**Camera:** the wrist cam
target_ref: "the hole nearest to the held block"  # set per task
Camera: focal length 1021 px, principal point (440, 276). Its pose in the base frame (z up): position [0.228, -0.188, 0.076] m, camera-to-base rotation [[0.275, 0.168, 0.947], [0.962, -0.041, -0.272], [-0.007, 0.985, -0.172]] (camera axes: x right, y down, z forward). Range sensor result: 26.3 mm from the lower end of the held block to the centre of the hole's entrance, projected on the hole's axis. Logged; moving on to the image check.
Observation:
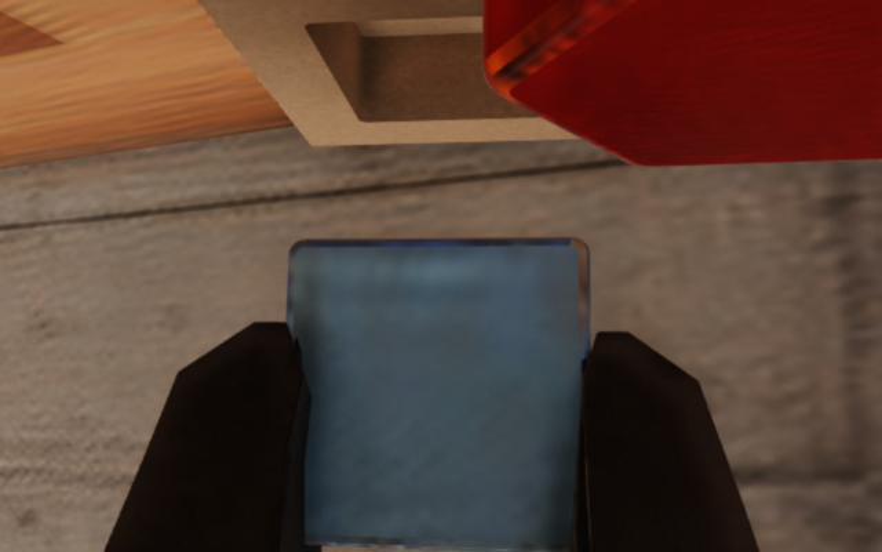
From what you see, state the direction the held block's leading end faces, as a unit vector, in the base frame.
[-0.02, 0.02, -1.00]

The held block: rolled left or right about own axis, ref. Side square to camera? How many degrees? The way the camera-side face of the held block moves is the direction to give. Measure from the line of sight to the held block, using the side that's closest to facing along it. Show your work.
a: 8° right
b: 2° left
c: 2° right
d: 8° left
Across its leading end, its midline runs from (325, 261) to (590, 260)
Square to the camera, that would run from (321, 258) to (589, 263)
So it's rolled about 8° left
=> d

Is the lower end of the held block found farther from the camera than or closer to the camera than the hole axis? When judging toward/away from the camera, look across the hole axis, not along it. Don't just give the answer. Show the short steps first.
Leading end at (455, 261), hole at (470, 74)
Gap along the axis ≈ 26.3 mm
Pushed straight in, it lands at (456, 35)
Its miss has a component of 38.9 px closer to the camera
Scale that way ≈ 3.18 px/mm
Offset = 38.9 / 3.18 = 12.2 mm
=> Closer

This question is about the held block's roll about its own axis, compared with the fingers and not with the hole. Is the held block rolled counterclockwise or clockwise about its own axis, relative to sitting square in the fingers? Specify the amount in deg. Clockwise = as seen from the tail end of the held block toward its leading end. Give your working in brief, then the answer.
Across its leading end, its midline runs from (325, 261) to (590, 260)
Square in the fingers, that would run from (322, 259) to (589, 263)
So it's rolled about 6° counterclockwise
=> 6° counterclockwise

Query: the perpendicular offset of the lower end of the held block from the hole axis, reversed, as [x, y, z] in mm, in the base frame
[12.3, -1.4, 0.0]

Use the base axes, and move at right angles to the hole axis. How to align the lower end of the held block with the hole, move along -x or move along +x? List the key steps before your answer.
Move right ≈ 1.7 mm, along [0.25, 0.97, 0.00]
Move farther from the camera ≈ 12.2 mm, along [0.97, -0.25, 0.00]
x: 1.7 × 0.25 + 12.2 × 0.97 = 12.3 mm
=> +x

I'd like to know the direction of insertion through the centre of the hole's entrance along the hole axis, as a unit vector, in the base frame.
[0.00, 0.00, -1.00]

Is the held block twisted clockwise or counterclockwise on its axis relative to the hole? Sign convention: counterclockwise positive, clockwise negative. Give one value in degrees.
+2

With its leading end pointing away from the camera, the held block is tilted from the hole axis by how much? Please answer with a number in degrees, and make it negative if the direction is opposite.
-1

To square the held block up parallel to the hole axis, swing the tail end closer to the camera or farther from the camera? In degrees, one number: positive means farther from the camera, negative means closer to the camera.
-1

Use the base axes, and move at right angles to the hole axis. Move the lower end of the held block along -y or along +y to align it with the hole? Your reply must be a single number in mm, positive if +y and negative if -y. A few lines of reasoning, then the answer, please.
Move right ≈ 1.7 mm, along [0.25, 0.97, 0.00]
Move farther from the camera ≈ 12.2 mm, along [0.97, -0.25, 0.00]
y: 1.7 × 0.97 + 12.2 × -0.25 = -1.4 mm
=> -1.4

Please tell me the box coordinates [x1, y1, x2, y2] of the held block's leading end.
[286, 234, 590, 280]

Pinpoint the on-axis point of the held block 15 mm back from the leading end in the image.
(452, 397)

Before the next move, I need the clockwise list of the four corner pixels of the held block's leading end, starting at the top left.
(286, 237), (589, 234), (590, 280), (354, 280)

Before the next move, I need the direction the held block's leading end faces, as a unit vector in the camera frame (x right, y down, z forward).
[0.02, -0.99, 0.15]

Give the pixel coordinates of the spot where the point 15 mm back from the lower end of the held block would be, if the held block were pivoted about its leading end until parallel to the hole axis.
(454, 397)

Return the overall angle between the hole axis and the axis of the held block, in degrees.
2
